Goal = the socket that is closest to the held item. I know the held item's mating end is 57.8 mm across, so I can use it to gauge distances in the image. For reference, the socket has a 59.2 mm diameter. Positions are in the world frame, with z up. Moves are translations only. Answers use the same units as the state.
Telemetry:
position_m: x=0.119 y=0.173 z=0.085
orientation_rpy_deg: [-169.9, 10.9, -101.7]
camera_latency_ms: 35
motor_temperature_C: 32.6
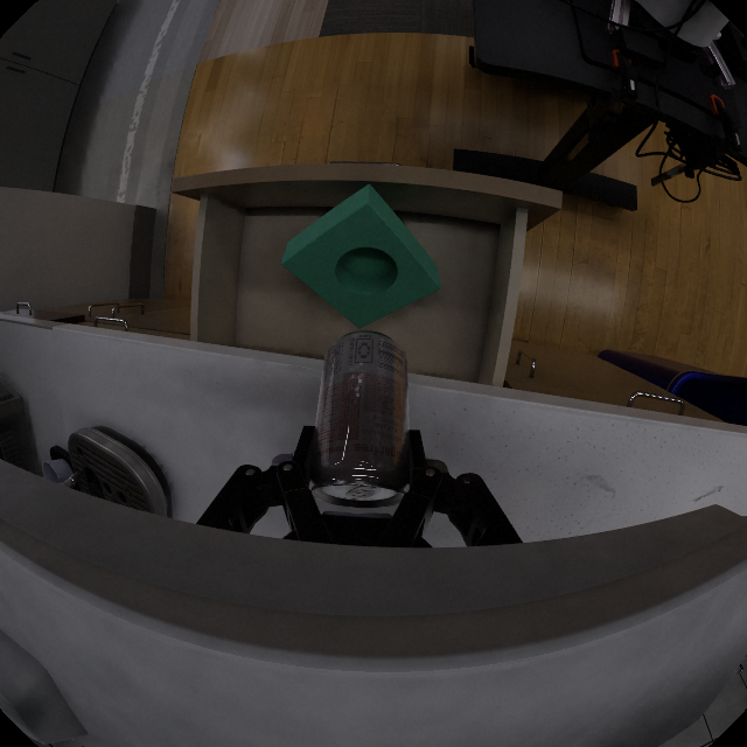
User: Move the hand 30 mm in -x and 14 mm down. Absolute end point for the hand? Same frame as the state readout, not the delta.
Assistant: x=0.089 y=0.173 z=0.071
